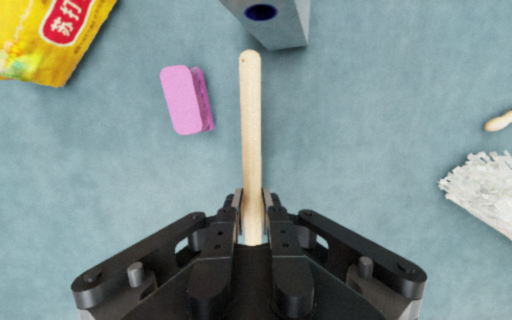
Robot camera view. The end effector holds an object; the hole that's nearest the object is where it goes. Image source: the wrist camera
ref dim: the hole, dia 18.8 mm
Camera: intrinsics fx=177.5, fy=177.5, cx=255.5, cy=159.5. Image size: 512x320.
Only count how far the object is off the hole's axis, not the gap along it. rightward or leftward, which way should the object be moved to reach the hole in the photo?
rightward
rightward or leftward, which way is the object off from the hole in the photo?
leftward
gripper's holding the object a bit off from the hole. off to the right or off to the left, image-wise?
to the left
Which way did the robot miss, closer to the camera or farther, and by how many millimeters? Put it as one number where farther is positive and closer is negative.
+2.1 mm
